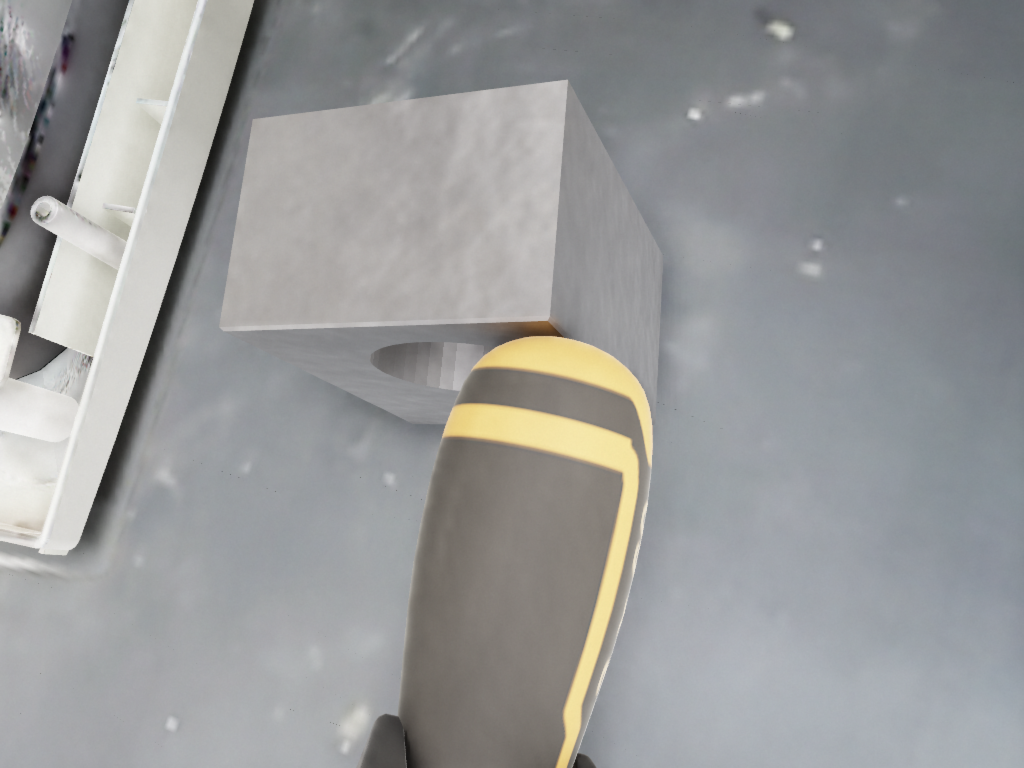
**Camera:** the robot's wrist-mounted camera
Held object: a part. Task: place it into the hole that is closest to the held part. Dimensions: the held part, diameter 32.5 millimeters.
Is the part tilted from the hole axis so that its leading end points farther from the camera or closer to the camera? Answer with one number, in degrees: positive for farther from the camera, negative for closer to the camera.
-2.4
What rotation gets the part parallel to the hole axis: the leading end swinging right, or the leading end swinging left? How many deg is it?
8.6° left
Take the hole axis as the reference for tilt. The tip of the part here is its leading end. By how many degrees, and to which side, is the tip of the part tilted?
8.6° to the right
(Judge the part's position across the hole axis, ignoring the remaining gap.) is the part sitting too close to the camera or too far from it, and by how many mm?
too close to the camera, 23.9 mm
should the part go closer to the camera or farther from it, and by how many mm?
farther from the camera, 23.9 mm
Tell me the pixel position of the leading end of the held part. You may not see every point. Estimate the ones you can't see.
(570, 344)
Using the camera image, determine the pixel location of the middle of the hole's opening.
(465, 369)
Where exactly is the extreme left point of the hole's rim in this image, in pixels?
(369, 361)
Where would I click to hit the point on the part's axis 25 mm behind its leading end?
(534, 502)
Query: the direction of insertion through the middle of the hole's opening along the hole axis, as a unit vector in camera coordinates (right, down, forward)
[0.08, -0.97, 0.24]
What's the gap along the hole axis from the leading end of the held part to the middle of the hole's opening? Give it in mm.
0.7 mm
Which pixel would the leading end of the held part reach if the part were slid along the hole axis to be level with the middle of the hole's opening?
(570, 340)
